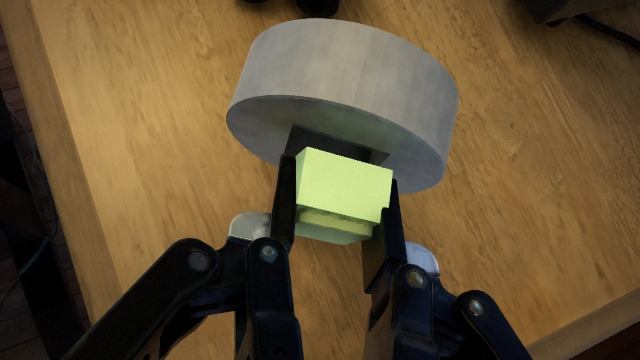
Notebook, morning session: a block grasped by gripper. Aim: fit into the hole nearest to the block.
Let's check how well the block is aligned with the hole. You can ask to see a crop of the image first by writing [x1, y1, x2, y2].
[220, 60, 450, 290]
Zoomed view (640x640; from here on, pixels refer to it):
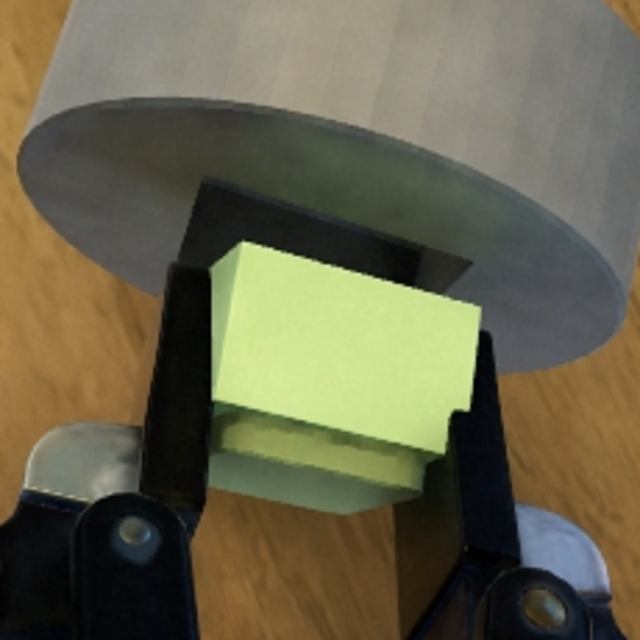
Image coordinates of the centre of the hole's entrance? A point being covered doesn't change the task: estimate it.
(312, 263)
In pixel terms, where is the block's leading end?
(316, 305)
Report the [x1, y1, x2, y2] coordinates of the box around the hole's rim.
[174, 174, 475, 335]
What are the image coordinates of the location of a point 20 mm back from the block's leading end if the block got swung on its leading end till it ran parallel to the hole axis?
(276, 451)
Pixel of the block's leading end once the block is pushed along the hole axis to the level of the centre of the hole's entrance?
(336, 231)
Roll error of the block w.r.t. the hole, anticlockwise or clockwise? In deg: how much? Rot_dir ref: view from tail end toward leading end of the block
Clockwise, 11 deg
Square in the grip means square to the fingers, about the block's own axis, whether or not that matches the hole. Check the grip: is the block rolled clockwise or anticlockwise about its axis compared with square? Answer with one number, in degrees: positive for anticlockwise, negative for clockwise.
-8
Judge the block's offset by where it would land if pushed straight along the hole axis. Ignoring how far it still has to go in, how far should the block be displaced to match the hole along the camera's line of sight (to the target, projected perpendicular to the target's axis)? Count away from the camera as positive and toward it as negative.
+13.8 mm
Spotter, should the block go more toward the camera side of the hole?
No
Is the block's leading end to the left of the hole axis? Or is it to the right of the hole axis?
Right
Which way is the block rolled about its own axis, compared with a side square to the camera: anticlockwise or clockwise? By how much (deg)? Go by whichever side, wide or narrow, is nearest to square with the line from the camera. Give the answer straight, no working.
Clockwise, 20 deg
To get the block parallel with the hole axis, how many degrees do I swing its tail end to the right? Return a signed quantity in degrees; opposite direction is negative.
-6
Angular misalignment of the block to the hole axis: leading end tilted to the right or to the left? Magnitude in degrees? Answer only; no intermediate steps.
Left, 6 deg
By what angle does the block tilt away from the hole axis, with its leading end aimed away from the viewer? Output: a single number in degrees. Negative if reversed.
-1
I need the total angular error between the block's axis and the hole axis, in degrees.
6 deg
